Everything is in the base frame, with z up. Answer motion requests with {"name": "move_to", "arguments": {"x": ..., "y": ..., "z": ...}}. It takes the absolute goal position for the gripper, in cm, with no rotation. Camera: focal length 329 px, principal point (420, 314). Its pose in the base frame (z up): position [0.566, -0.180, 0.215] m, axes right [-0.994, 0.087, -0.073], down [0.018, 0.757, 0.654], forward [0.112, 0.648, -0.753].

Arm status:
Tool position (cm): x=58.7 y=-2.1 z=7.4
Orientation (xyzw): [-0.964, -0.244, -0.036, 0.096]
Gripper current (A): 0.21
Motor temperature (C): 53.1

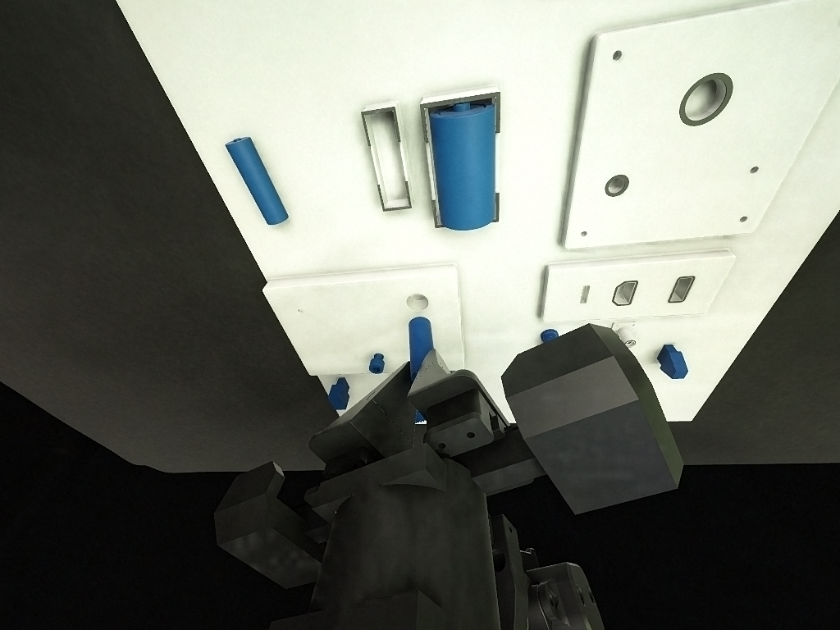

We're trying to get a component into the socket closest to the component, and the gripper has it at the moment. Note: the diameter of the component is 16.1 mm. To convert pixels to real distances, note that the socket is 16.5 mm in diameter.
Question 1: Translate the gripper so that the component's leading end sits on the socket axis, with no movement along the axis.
{"name": "move_to", "arguments": {"x": 59.0, "y": -2.5, "z": 7.4}}

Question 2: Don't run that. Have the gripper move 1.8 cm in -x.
{"name": "move_to", "arguments": {"x": 56.9, "y": -2.1, "z": 7.4}}
